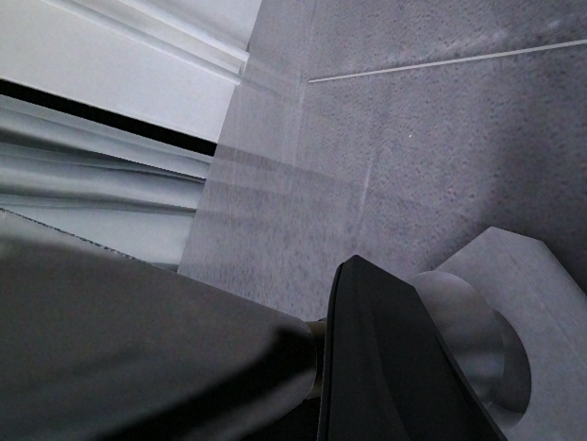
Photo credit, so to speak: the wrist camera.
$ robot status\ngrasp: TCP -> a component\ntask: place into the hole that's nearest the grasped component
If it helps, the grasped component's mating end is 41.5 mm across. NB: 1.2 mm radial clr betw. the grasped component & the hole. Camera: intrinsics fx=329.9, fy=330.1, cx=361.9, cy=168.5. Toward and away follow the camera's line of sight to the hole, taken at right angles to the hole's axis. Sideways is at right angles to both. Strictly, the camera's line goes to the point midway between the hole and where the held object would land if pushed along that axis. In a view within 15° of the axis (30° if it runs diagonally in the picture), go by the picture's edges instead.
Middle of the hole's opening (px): (468, 360)
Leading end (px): (436, 340)
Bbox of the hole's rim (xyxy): [420, 296, 531, 435]
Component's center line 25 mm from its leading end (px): (387, 347)
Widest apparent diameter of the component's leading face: 155 px
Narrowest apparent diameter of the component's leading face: 117 px
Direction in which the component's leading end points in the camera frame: [0.66, 0.29, 0.69]
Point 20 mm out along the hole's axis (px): (437, 368)
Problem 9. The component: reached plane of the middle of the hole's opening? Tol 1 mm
No
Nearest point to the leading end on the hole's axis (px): (422, 372)
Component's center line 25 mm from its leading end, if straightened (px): (381, 349)
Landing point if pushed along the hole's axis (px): (480, 333)
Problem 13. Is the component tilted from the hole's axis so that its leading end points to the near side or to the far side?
Far side
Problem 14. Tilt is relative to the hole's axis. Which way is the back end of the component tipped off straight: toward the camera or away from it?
The back end is tipped toward the camera.
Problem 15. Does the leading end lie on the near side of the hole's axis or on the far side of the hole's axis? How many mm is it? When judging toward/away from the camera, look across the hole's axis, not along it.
Near side, 8.1 mm
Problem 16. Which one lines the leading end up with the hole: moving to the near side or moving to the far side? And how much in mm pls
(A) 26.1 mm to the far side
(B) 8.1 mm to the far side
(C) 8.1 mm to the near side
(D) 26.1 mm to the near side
B
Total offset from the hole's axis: 11.1 mm
